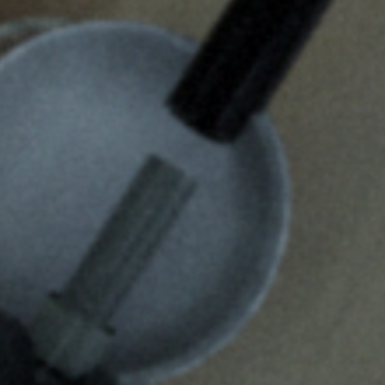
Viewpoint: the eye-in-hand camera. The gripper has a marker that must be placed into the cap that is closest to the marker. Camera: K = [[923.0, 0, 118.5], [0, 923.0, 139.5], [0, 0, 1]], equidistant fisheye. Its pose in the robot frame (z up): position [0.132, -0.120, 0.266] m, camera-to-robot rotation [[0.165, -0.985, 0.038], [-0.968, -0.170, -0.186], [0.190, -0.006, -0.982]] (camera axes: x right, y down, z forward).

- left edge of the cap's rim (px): x=169, y=108
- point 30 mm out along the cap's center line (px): x=93, y=287
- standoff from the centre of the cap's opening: 8 mm
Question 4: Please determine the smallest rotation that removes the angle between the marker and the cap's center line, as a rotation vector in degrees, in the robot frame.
[2, 4, -1]
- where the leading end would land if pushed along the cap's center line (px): x=201, y=126
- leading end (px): x=174, y=168
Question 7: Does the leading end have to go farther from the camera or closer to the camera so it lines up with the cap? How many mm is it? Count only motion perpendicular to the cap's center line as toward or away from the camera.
Hard to tell from this view: probably between 6 mm closer and 10 mm farther. I'd look again from closer, or from another side.
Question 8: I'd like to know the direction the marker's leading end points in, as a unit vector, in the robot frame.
[0.92, -0.38, 0.08]
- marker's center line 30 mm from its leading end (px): x=71, y=329
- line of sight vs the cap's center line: 81°
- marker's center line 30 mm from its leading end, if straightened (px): x=69, y=331
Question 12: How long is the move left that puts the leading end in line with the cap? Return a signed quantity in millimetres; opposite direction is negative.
+1
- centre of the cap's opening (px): x=197, y=126
